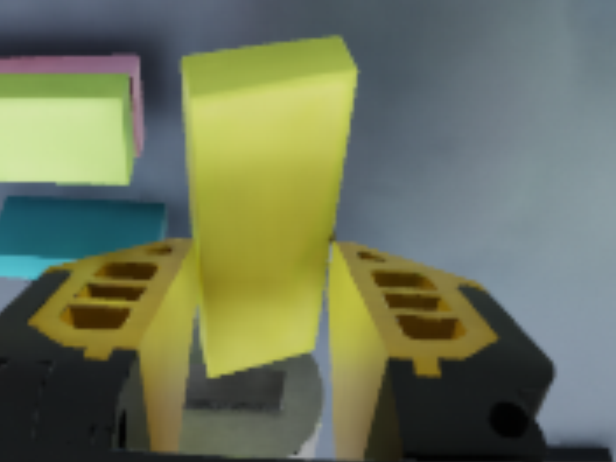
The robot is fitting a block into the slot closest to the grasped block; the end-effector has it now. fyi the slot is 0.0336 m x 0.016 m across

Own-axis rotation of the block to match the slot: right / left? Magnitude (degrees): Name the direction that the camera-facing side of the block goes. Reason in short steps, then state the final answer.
Across its leading end, its midline runs from (203, 359) to (311, 334)
Matched to the slot, that would run from (202, 344) to (313, 350)
So it's rolled about 19° right
Answer: left, 19°

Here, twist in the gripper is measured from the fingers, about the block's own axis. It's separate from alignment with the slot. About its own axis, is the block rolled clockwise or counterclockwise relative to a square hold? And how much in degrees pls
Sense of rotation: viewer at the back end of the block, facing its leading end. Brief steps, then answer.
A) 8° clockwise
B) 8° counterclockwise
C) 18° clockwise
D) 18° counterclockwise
Across its leading end, its midline runs from (203, 359) to (311, 334)
Square in the fingers, that would run from (202, 344) to (313, 349)
So it's rolled about 18° counterclockwise
Answer: D

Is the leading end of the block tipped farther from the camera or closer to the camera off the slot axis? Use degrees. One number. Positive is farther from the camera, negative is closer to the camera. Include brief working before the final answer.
If it were straight, the block would be seen about 35° from end-on
It's seen about 31° from end-on
Its back end leans 35 - 31 = 4° closer to the camera, so its leading end points farther from the camera
Answer: +4

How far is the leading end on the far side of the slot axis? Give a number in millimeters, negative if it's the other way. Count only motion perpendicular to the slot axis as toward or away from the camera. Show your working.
Leading end at (257, 347), slot at (228, 389)
Gap along the axis ≈ 21.7 mm
Pushed straight in, it lands at (255, 389)
Its miss has a component of 0.5 px farther from the camera
Scale that way ≈ 2.87 px/mm
Offset = 0.5 / 2.87 = 0.2 mm
Answer: +0.2

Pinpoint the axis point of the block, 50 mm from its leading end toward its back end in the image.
(263, 226)

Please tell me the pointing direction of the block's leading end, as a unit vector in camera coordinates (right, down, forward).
[-0.06, 0.57, 0.82]

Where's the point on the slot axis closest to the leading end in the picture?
(228, 346)
